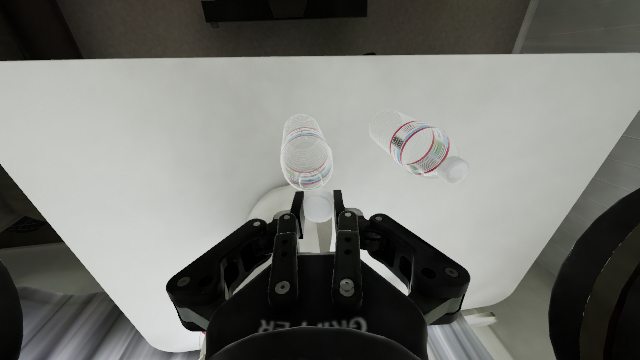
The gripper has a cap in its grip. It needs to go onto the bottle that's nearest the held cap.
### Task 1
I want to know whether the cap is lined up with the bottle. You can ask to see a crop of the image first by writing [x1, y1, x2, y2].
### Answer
[280, 150, 380, 250]
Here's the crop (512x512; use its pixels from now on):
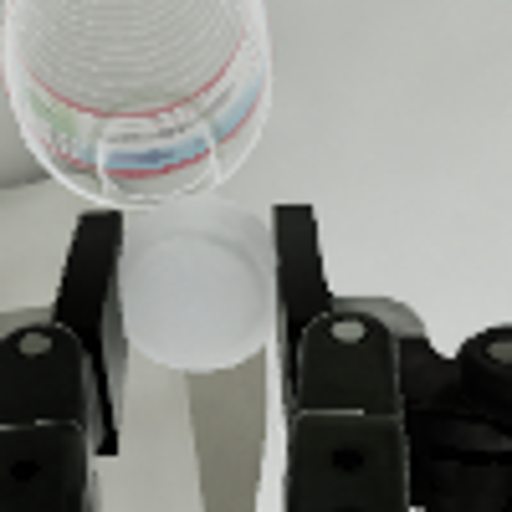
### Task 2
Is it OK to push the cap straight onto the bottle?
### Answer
Not yet. Swing the cap's rear end 6° right and 5° away from the camera, pivoting on its leading end. Shift the cap 3.5 mm left and 2.7 mm towards the camera. Then guide it straight on.
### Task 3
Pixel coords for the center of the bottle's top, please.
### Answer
[160, 179]
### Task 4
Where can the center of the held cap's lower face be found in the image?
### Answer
[198, 267]
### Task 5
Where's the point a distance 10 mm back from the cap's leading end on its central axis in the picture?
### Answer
[198, 299]
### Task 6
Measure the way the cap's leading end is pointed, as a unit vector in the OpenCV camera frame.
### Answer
[0.00, -0.42, 0.91]
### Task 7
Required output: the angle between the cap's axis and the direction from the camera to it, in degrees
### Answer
31°
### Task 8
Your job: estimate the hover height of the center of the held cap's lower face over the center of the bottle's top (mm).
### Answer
26.9 mm
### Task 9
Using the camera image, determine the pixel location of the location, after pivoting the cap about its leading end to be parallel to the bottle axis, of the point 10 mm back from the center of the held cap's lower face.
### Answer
[206, 302]
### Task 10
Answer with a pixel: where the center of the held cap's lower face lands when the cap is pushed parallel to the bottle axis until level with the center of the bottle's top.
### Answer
[181, 187]
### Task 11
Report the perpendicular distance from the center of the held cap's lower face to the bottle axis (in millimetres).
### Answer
4.5 mm
